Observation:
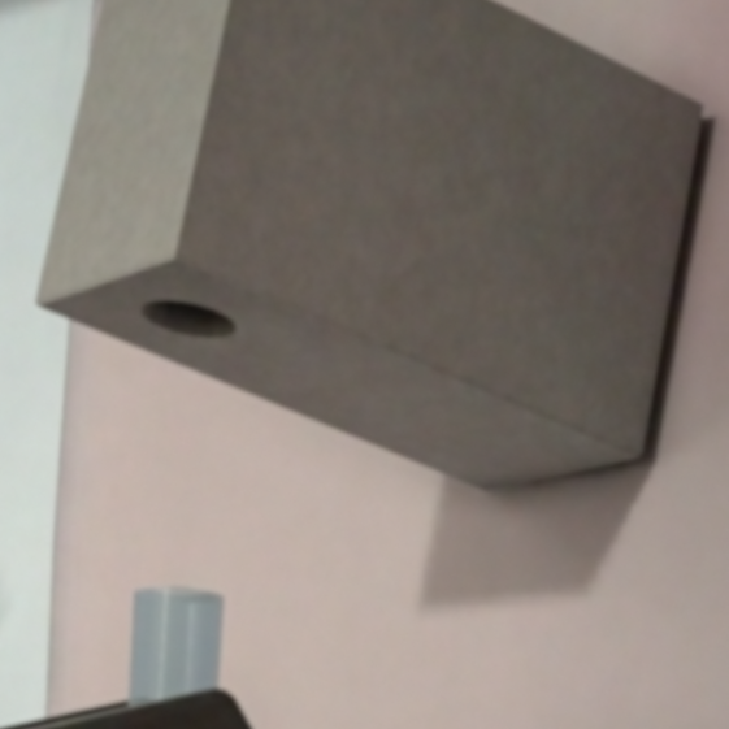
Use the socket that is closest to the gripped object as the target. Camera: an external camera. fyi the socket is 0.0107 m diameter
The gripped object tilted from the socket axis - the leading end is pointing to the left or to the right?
left

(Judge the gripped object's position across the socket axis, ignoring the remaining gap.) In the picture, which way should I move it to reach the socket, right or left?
left

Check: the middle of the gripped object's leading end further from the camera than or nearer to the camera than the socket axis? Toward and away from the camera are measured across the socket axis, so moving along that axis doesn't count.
further

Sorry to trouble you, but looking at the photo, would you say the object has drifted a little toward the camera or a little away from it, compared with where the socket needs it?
away

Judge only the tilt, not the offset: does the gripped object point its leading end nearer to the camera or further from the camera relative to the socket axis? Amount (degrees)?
nearer, 6°

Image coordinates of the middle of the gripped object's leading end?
[179, 590]

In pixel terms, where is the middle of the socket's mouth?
[188, 319]

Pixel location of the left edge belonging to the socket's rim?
[140, 309]

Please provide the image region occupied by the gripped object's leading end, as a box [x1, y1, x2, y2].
[133, 582, 225, 598]

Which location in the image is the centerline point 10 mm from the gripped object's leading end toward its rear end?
[174, 681]

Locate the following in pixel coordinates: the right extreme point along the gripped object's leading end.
[225, 593]

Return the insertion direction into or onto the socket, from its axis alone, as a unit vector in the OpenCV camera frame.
[0.20, -0.95, 0.26]

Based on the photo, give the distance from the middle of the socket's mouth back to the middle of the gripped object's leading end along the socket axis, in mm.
27.6 mm

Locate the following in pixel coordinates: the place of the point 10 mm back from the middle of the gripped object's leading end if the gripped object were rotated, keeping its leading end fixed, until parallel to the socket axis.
[161, 678]

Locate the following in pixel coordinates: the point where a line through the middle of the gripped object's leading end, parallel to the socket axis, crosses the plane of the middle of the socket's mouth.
[228, 354]

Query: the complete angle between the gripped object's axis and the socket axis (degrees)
10°
